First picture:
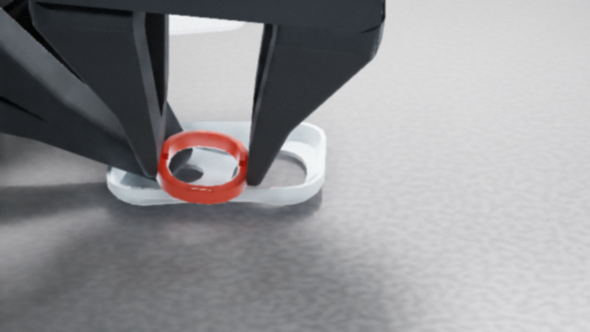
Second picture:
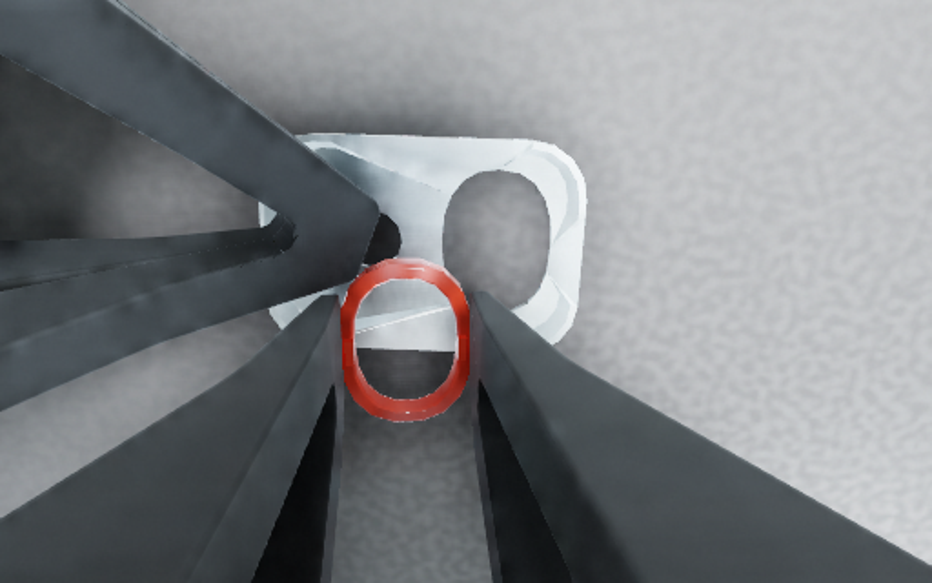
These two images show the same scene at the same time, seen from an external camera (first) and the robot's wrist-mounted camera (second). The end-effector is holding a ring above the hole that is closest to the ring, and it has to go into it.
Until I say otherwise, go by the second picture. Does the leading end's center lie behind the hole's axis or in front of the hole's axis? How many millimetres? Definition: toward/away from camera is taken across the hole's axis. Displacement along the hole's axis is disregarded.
14.6 mm behind
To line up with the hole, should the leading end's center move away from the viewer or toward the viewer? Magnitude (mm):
14.6 mm toward
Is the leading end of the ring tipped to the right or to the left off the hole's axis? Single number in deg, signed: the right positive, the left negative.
-7
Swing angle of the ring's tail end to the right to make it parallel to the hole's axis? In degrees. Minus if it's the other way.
-7
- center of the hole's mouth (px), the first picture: (218, 155)
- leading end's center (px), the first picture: (203, 172)
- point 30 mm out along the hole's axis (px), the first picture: (211, 44)
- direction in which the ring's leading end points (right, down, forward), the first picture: [-0.10, 0.85, 0.51]
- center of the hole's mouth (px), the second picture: (421, 248)
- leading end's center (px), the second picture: (406, 337)
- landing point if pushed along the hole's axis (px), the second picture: (408, 330)
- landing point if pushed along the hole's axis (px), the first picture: (203, 184)
